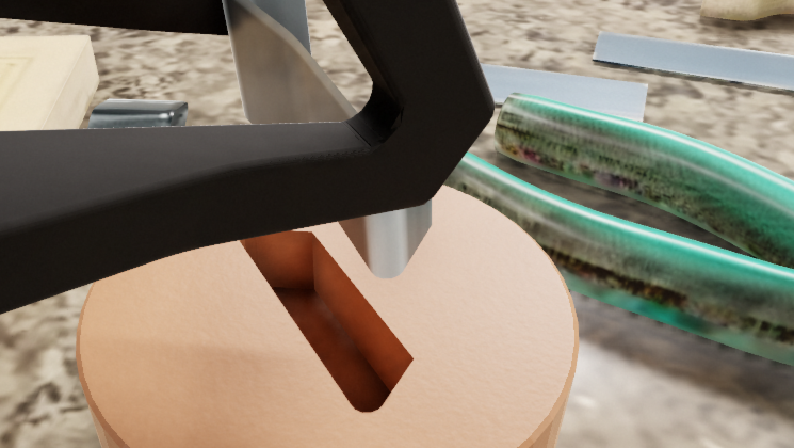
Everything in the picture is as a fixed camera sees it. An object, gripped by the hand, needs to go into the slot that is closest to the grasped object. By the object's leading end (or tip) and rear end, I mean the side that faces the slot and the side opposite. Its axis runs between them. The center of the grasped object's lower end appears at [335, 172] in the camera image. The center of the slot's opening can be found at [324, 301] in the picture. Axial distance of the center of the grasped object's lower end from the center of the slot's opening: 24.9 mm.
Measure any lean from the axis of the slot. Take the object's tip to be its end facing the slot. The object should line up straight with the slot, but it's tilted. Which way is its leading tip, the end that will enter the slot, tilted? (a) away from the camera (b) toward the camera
a

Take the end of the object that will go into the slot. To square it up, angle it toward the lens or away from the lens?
Toward the lens

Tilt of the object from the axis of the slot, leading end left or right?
Right

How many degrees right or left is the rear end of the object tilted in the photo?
4° left.

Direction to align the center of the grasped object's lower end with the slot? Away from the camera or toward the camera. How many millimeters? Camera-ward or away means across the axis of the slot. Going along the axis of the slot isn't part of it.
Toward, 1.3 mm

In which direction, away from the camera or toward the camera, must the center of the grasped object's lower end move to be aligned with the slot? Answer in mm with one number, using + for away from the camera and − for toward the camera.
-1.3
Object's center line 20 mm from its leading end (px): [322, 52]
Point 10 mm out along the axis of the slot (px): [323, 255]
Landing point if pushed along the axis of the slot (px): [338, 296]
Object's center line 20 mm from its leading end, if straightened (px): [333, 46]
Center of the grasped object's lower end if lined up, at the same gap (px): [320, 178]
